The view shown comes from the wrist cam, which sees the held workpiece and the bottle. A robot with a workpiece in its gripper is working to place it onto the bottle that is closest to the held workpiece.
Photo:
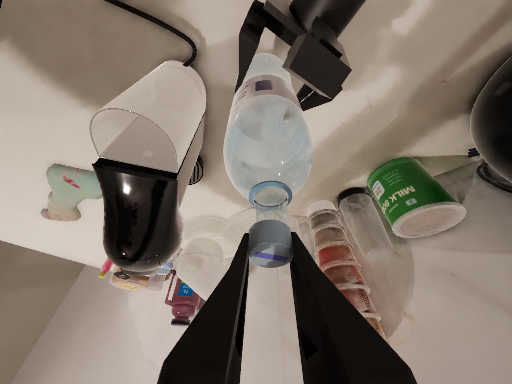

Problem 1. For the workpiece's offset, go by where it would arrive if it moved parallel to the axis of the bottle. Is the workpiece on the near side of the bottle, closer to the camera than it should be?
No

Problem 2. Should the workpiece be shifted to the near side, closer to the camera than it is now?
Yes

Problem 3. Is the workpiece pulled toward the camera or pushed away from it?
pushed

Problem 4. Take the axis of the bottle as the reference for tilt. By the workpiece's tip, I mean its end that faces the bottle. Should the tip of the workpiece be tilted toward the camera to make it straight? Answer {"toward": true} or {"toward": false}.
{"toward": true}

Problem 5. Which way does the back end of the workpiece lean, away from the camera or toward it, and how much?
Toward the camera, 7.7 degrees.

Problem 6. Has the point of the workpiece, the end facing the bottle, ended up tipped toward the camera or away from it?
Away from it

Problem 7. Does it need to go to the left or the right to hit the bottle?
right

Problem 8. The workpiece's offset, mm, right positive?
-2.0 mm
